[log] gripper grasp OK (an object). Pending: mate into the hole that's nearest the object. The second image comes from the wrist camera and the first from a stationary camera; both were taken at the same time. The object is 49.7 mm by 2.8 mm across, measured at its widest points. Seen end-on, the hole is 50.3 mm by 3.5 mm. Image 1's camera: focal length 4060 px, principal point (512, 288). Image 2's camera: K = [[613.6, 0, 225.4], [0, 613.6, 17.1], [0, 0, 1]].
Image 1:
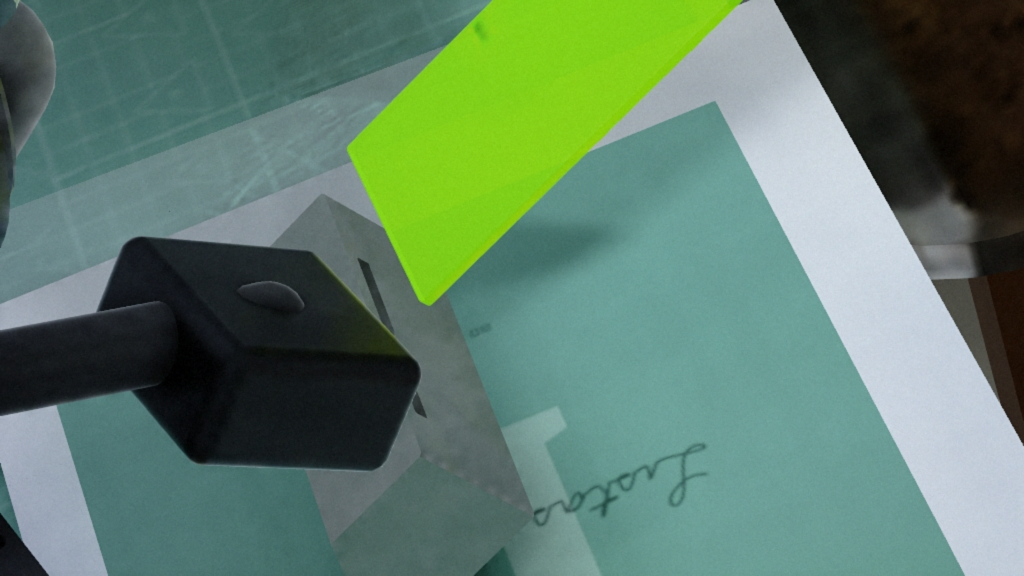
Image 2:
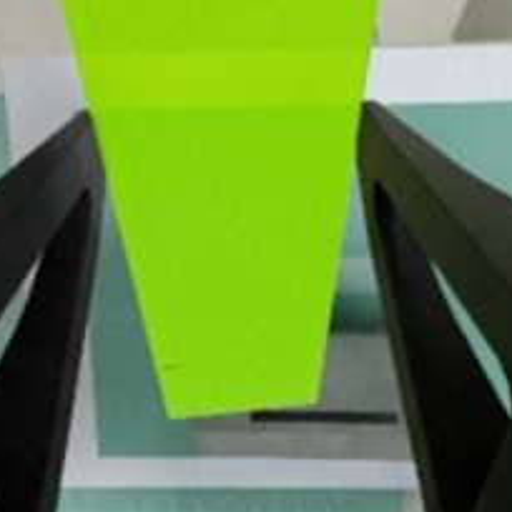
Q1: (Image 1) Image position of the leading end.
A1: (385, 226)
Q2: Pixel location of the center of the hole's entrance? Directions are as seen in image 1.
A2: (391, 336)
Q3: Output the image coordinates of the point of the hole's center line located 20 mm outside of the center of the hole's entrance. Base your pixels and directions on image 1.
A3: (455, 271)
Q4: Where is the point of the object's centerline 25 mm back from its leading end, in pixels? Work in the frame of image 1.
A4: (465, 146)
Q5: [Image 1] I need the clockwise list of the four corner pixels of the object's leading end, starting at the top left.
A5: (345, 148), (354, 153), (427, 306), (418, 302)
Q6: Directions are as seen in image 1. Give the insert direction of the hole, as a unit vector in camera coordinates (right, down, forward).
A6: [-0.67, 0.67, 0.33]
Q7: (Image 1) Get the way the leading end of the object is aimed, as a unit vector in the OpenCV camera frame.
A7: [-0.68, 0.66, 0.32]
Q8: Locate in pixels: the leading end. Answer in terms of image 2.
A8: (242, 407)
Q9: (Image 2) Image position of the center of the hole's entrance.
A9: (323, 417)
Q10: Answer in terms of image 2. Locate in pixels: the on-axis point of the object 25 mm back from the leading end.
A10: (241, 377)
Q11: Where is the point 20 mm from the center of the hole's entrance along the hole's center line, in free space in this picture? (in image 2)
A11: (327, 395)
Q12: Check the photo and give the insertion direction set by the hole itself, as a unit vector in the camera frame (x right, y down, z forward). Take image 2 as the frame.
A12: [0.04, 0.76, 0.64]
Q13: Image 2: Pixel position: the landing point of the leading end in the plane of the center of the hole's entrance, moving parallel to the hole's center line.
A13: (243, 415)
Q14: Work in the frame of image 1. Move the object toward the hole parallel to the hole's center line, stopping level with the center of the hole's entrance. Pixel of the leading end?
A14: (359, 253)
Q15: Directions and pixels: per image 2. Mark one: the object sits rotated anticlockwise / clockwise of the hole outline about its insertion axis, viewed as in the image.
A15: anticlockwise
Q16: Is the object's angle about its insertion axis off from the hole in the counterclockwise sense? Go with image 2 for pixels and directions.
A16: Yes.
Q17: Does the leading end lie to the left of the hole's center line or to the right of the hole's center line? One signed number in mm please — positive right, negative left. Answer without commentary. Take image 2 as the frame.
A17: -27.3
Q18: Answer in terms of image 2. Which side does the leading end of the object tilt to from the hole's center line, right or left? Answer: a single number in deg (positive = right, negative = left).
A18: 0.1
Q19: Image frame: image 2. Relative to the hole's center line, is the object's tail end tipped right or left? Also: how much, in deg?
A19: 0.1° left
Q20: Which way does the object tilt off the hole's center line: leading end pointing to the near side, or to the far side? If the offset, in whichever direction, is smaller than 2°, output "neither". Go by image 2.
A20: neither
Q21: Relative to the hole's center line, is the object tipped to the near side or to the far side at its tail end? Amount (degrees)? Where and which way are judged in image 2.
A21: 0.9° to the far side
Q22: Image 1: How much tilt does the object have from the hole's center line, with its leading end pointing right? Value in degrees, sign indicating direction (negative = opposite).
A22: -0.7
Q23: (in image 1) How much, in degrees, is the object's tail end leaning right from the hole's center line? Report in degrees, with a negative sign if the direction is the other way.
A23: 0.7
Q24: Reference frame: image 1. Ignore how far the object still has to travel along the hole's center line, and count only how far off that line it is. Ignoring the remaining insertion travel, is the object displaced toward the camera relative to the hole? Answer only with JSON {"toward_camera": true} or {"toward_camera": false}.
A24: {"toward_camera": false}
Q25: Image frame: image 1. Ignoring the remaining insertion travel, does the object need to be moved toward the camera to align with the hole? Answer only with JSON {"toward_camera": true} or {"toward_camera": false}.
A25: {"toward_camera": true}
